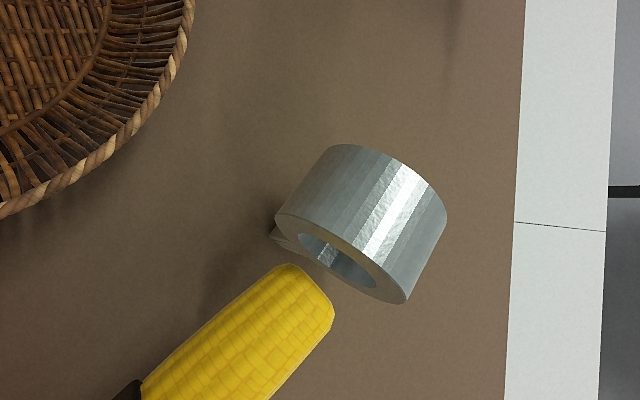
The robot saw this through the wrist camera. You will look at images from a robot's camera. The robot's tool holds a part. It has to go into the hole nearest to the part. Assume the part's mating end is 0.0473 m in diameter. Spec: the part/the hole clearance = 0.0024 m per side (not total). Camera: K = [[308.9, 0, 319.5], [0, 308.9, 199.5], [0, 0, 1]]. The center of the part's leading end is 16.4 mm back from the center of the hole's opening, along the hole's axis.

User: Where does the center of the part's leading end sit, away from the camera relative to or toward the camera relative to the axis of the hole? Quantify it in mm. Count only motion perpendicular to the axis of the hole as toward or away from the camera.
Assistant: Unclear from this view: somewhere between 4.0 mm toward and 8.0 mm away. A closer look or another angle would help.
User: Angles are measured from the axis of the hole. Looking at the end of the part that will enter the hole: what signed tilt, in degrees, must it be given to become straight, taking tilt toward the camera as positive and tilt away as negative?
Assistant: -3°
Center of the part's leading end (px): [315, 284]
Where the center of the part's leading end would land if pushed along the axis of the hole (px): [330, 260]
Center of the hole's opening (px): [335, 261]
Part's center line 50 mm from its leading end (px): [244, 352]
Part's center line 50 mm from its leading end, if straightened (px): [260, 369]
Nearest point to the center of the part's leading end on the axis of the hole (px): [319, 286]
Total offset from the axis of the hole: 5.2 mm
